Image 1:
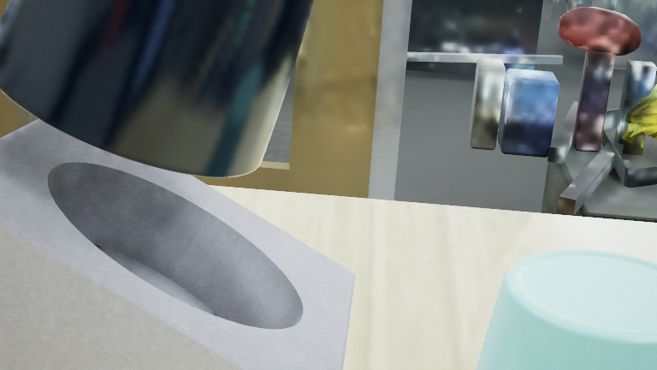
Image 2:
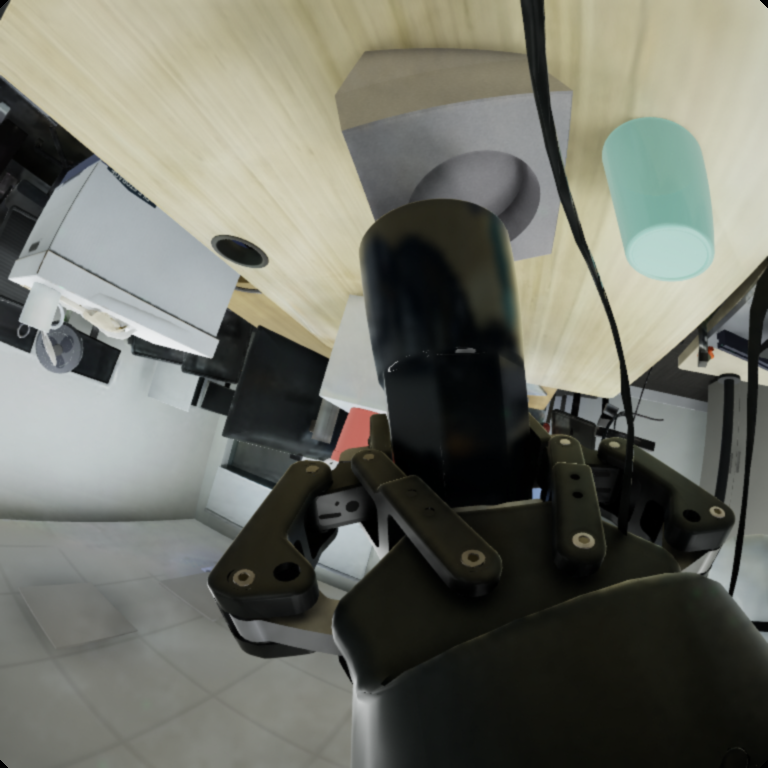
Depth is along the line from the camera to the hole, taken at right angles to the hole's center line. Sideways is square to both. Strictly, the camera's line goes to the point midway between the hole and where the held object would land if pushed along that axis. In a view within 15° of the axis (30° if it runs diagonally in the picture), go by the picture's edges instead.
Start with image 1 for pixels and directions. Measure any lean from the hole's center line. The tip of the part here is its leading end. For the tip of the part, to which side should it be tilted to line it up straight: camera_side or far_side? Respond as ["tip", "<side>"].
["tip", "camera_side"]
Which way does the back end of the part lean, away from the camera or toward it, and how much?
Toward the camera, 4 degrees.
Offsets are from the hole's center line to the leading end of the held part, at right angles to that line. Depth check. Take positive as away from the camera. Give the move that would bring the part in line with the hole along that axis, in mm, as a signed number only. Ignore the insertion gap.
-2
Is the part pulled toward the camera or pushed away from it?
pushed
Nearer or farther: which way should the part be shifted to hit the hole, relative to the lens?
Nearer
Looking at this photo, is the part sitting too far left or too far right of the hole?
It's sitting too far left.
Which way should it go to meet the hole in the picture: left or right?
Right
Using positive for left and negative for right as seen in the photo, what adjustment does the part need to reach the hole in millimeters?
-30 mm
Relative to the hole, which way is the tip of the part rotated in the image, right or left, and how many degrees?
Right, 8 degrees
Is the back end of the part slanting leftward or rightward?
It slants leftward.
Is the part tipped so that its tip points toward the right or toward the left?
Its tip points toward the right.
